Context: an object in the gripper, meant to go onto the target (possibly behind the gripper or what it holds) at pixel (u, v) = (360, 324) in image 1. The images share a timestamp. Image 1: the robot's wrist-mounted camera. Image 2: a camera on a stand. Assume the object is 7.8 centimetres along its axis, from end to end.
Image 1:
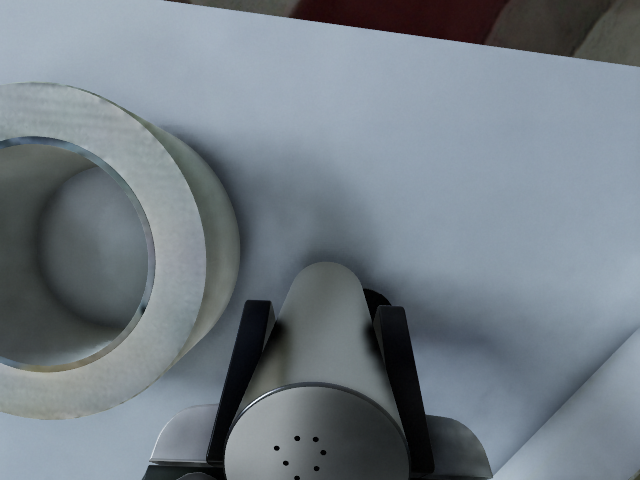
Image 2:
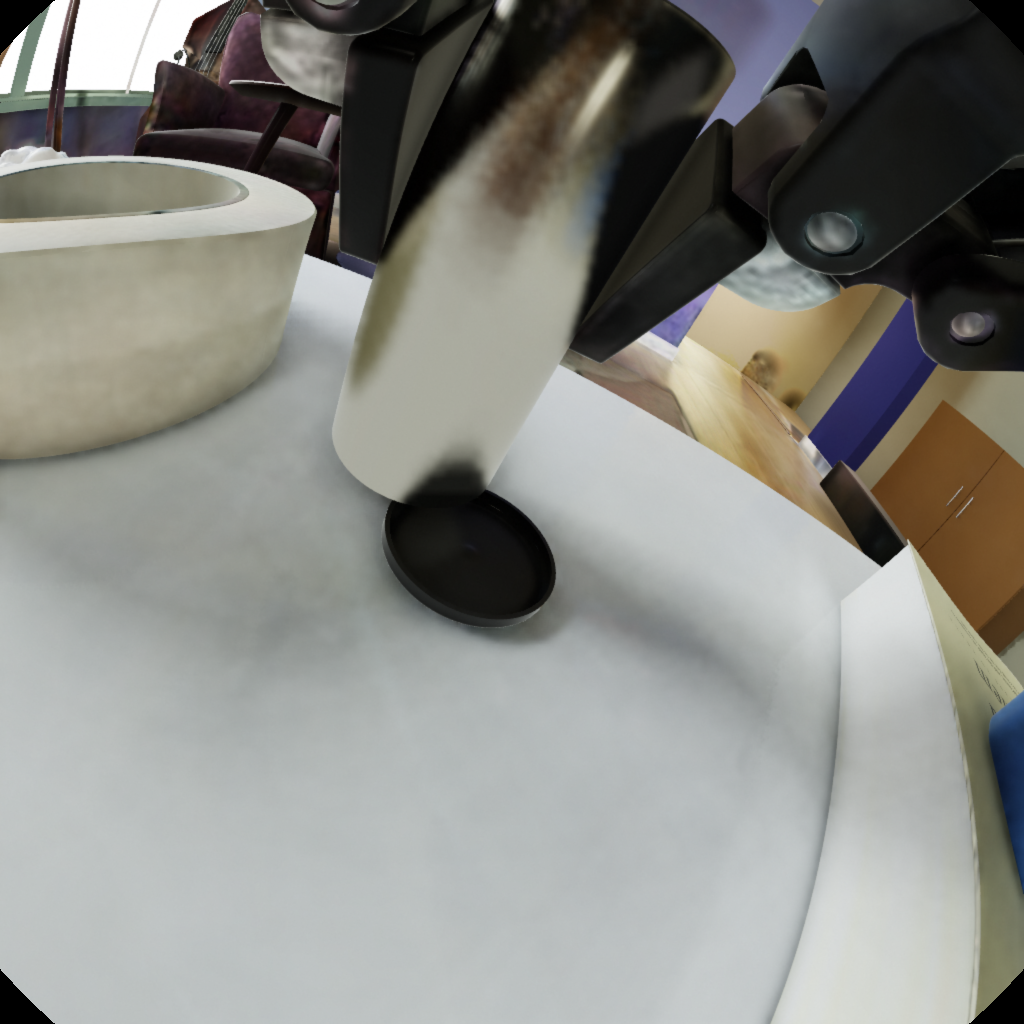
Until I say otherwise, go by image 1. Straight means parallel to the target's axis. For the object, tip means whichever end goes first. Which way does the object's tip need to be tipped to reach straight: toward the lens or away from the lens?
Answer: Away from the lens, by 6°.
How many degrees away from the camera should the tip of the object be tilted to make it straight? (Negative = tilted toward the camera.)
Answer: 6°
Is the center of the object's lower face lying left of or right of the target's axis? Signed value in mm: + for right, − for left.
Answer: -13.1
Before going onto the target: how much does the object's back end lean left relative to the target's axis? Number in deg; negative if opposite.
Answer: 1
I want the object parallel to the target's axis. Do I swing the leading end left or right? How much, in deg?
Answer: 1° left
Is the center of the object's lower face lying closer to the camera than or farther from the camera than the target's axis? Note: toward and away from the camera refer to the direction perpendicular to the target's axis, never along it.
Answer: closer
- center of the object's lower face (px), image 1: (326,297)
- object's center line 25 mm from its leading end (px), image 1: (324,324)
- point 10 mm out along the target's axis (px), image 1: (362,333)
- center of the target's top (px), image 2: (474,541)
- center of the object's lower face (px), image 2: (415,442)
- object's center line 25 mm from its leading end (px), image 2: (463,328)
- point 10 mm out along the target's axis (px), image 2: (497,501)
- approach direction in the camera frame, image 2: [-0.42, 0.70, 0.58]
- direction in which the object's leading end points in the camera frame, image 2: [-0.41, 0.63, 0.66]
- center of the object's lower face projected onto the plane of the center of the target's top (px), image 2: (405,468)
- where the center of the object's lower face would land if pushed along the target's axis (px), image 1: (326,293)
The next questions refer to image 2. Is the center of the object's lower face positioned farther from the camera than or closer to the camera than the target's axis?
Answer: farther
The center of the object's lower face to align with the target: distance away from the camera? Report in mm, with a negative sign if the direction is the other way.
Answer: -11.1
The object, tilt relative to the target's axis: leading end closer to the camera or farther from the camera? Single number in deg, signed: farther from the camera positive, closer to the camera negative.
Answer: 6
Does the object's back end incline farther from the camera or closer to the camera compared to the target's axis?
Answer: closer
